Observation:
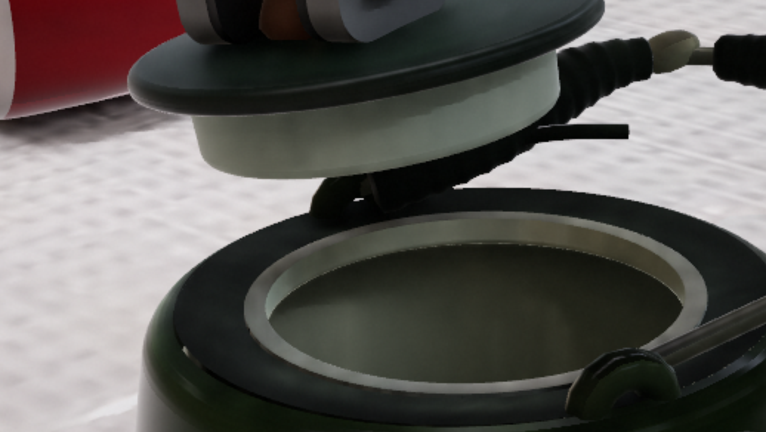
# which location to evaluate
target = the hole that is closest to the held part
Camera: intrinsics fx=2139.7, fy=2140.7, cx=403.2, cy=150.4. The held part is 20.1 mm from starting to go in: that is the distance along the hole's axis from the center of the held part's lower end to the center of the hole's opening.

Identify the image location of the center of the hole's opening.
[474, 291]

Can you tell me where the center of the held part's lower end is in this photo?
[381, 126]

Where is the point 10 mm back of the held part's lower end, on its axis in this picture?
[367, 51]

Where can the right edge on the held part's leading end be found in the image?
[561, 95]

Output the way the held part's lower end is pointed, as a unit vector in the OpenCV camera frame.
[0.17, 0.95, 0.25]

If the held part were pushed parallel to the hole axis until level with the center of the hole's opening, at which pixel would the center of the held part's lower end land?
[388, 269]

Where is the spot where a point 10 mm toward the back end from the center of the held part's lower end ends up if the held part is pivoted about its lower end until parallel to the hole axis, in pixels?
[377, 51]

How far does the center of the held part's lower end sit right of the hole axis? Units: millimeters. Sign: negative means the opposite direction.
-11.2

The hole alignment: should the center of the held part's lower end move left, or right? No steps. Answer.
Right

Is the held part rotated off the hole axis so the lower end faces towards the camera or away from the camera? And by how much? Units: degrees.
Towards, 4 degrees

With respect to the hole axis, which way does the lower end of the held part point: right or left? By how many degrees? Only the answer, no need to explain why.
Right, 7 degrees

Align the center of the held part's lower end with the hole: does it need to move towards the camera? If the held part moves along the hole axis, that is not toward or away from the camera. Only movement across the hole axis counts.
Yes

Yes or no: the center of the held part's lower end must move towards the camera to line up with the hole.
Yes
